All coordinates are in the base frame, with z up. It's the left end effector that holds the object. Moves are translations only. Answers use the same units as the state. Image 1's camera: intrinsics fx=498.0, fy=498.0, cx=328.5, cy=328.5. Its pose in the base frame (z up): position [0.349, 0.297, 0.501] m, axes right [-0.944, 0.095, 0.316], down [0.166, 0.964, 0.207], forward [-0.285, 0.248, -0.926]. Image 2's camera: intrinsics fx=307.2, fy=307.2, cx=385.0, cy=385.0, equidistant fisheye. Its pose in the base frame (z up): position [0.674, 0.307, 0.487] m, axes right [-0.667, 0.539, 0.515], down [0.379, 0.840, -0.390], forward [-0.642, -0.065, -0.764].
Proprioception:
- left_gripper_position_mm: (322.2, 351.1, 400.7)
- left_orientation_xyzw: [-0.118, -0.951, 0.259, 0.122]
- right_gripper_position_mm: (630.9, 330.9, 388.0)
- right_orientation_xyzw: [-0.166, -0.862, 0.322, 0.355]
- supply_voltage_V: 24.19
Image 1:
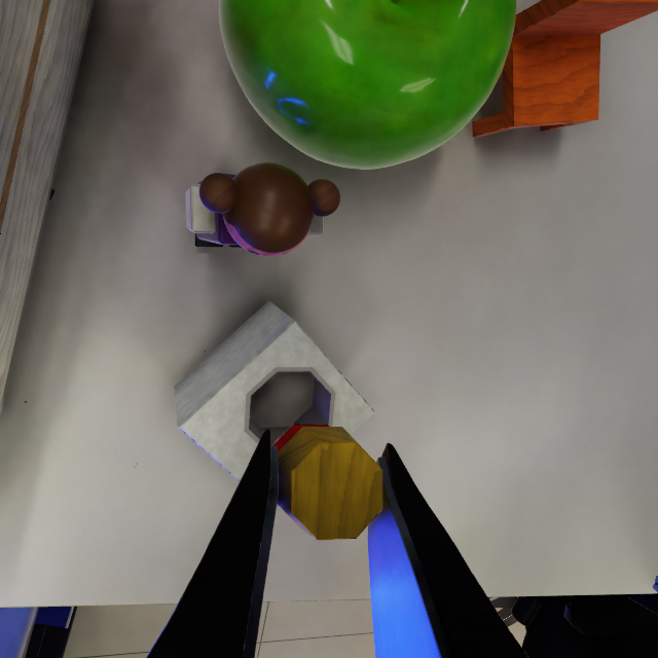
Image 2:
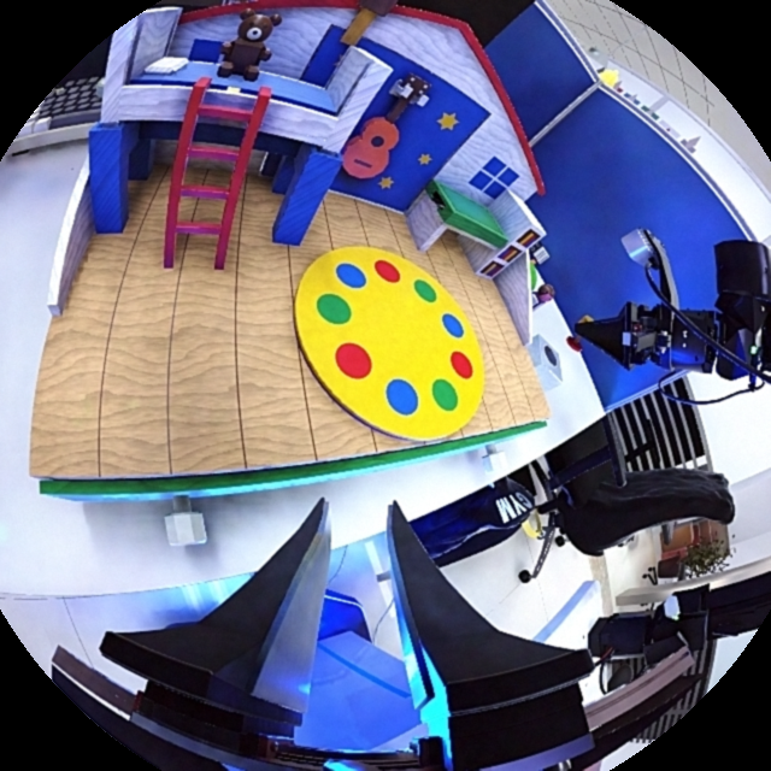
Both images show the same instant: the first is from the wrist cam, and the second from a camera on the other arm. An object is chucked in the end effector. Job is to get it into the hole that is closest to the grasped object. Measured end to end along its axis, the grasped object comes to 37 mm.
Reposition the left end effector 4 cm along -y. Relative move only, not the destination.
(0.0, -40.0, 0.0)
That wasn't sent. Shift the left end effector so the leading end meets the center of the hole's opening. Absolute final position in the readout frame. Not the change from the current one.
(318.4, 349.7, 367.4)
